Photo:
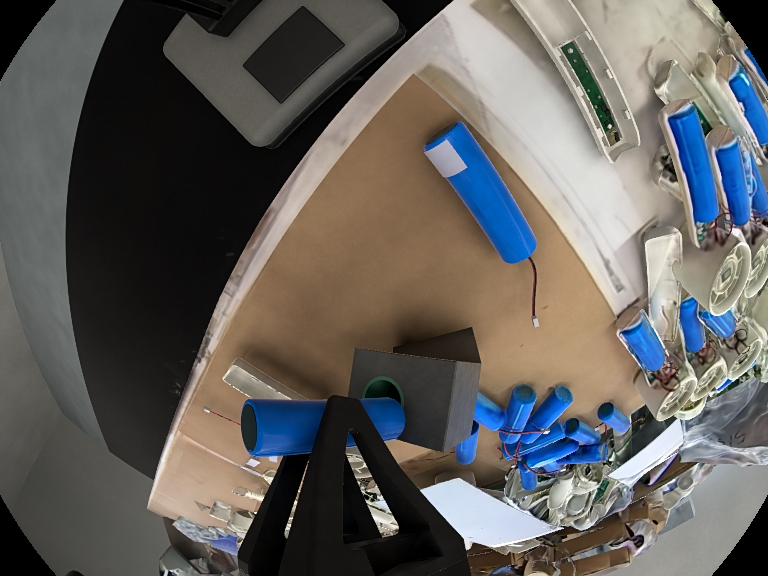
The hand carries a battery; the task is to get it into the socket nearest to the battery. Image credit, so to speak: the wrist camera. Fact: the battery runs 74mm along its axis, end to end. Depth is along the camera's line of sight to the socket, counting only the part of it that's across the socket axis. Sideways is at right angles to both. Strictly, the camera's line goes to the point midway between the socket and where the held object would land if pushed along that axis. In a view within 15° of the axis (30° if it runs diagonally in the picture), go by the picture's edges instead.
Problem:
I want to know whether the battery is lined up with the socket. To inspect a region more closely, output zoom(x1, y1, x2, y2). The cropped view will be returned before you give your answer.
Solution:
zoom(260, 310, 490, 540)
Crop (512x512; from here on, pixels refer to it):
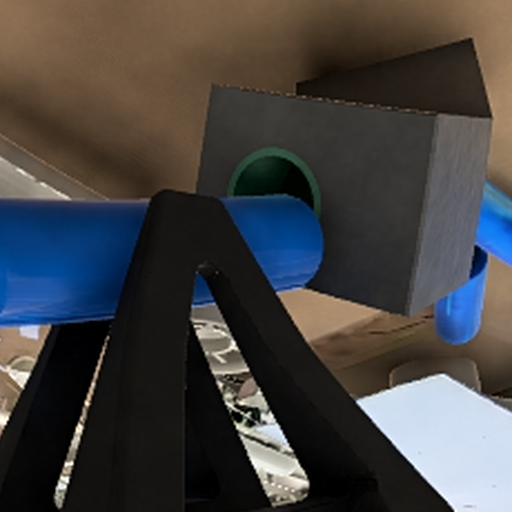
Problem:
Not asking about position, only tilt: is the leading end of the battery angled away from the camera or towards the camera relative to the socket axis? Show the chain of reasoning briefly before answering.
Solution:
If it were straight, the battery would be seen about 34° from end-on
It's seen about 45° from end-on
Its rear end leans 45 - 34 = 11° away from the camera, so its leading end points towards the camera
=> towards
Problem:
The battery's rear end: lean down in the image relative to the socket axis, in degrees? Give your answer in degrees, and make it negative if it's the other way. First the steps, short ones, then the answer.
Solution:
Leading end at (290, 242)
50 mm back along its center line: (98, 259)
If it were straight, that would be at (131, 267)
The difference has a component of 8.6 px up in the image
At about 5.47 px/mm, that's 8.6 / 5.47 = 1.6 mm
Its rear end leans asin(1.6 / 50) = 2° that way, so its leading end points down in the image
=> -2
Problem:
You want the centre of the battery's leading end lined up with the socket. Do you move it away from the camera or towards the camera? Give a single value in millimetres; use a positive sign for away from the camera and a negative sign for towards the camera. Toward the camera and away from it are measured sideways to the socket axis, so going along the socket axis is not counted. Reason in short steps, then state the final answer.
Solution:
Leading end at (290, 242), socket at (271, 204)
Gap along the axis ≈ 1.8 mm
Pushed straight in, it lands at (295, 241)
Its miss has a component of 17.4 px towards the camera
Scale that way ≈ 3.53 px/mm
Offset = 17.4 / 3.53 = 4.9 mm
=> +4.9
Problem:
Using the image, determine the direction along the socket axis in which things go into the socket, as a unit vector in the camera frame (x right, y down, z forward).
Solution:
[0.56, 0.25, 0.79]
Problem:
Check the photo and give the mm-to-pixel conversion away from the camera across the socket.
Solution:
3.5
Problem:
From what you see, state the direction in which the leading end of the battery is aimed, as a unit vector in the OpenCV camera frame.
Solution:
[0.72, 0.21, 0.67]
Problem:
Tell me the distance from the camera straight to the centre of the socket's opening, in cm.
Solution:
16.3 cm
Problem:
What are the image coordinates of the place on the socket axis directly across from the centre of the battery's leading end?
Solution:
(267, 205)
